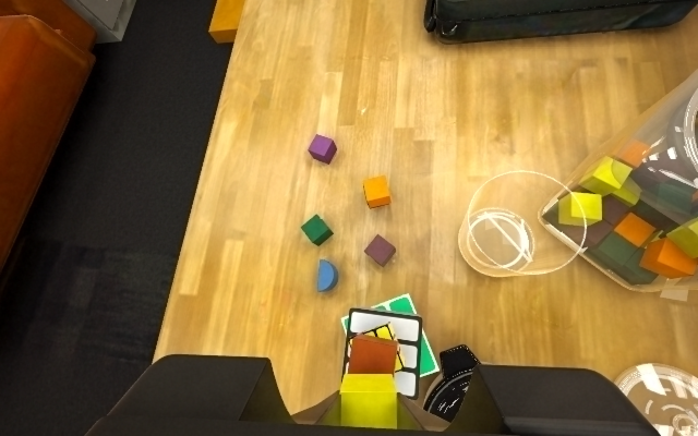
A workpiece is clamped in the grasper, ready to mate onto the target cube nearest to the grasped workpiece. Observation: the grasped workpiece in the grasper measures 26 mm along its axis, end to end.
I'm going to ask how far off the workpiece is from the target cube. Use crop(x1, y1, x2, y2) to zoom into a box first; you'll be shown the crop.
crop(260, 266, 430, 436)
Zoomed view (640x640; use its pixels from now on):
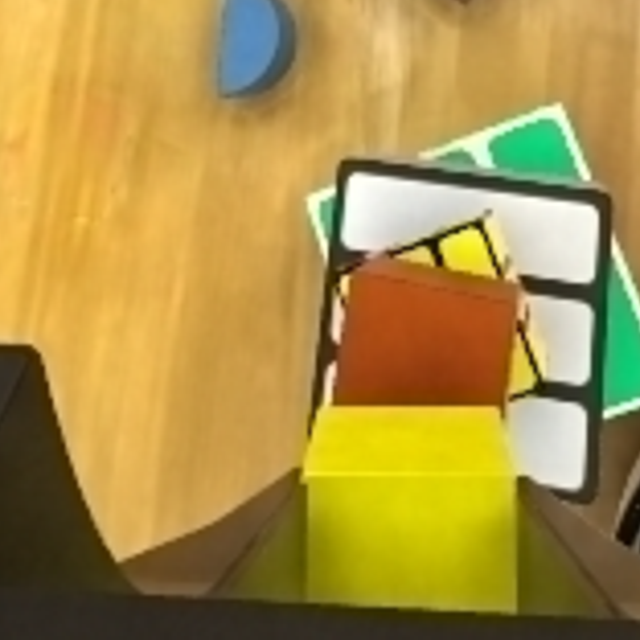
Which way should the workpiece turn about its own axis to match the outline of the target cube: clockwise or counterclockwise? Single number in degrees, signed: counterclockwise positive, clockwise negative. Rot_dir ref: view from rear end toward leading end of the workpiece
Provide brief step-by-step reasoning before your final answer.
Across its leading end, its midline runs from [319, 504] to [503, 505]
Matched to the target cube, that would run from [320, 487] to [503, 522]
So it's rolled about 10° counterclockwise
=> -10
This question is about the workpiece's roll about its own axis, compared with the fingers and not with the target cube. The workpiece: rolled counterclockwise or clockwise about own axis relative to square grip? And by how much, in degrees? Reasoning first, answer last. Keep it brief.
Across its leading end, its midline runs from [319, 504] to [503, 505]
Square in the fingers, that would run from [319, 500] to [503, 509]
So it's rolled about 2° counterclockwise
=> Counterclockwise, 2 degrees
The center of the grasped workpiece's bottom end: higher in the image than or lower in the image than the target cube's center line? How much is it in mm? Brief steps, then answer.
Leading end at [411, 504], target cube at [419, 377]
Gap along the axis ≈ 7.7 mm
Pushed straight on, it lands at [418, 488]
Its miss has a component of 111.0 px down in the image
Scale that way ≈ 7.56 px/mm
Offset = 111.0 / 7.56 = 14.7 mm
=> Lower, 14.7 mm
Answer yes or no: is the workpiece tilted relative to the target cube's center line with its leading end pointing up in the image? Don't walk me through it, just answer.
Yes
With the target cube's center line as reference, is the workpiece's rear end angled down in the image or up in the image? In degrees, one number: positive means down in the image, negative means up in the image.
5
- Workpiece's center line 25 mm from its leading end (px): [411, 591]
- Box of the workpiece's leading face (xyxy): [317, 404, 508, 608]
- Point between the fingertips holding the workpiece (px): [402, 500]
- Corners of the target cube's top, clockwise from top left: [348, 268], [517, 303], [495, 494], [321, 451]
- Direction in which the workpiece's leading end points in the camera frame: [0.06, 0.19, 0.98]
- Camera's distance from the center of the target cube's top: 18.6 cm
